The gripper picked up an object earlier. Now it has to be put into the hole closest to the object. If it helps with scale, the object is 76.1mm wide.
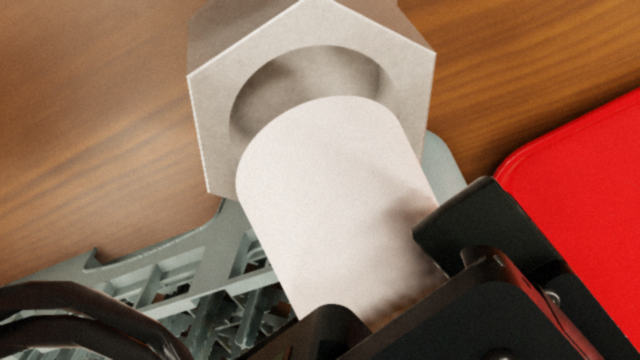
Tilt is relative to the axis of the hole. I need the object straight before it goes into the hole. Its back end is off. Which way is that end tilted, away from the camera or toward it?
Away from the camera.

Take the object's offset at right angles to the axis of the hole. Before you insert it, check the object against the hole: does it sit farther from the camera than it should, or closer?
Farther

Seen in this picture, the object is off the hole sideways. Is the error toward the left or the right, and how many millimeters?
Toward the left, 3 mm

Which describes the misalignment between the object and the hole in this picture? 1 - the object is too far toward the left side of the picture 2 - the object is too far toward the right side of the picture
1

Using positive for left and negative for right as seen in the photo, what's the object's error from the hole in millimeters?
+3 mm

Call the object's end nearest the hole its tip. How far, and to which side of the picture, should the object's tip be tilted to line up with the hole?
6° to the right

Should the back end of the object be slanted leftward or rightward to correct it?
It should be slanted leftward.

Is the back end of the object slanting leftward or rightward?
It slants rightward.
